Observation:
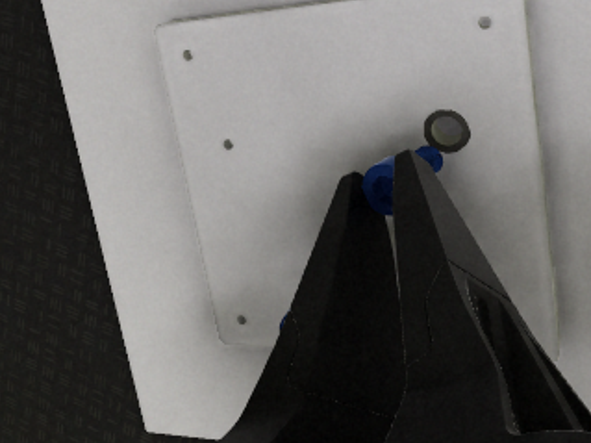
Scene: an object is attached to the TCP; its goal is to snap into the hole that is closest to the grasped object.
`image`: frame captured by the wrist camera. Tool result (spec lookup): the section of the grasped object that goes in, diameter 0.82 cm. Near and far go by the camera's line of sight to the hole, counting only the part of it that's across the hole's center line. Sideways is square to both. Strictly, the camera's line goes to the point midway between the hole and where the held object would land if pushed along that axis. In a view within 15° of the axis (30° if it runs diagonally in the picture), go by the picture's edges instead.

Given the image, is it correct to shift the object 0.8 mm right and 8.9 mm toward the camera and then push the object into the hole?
Not yet. Swing the object's rear end 12° right, pivoting on its leading end. Then make that move, and slide it straight in.

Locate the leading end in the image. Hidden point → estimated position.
(429,159)

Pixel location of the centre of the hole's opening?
(446,131)

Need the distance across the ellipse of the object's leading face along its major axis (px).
30 px

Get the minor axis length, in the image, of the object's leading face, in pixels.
26 px

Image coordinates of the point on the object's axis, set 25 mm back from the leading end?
(390,186)

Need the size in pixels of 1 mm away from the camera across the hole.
3.4

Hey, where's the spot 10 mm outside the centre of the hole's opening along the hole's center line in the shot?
(440,143)

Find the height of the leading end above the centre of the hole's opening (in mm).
2.0 mm

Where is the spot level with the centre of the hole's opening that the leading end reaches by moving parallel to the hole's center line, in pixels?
(430,156)
